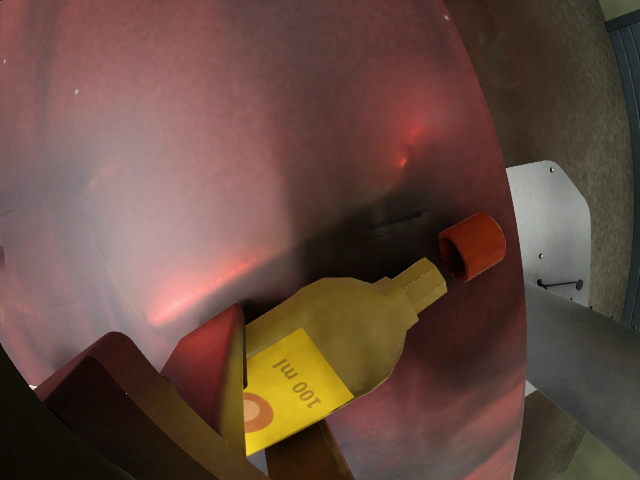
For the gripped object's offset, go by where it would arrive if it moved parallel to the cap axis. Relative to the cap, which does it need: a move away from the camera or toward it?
toward
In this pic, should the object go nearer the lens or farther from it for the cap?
Nearer
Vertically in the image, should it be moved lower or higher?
Higher
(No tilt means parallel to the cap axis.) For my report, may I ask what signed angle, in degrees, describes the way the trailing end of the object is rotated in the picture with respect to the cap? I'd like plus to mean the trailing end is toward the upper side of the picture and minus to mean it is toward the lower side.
-8°
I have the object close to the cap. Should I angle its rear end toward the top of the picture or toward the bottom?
Top
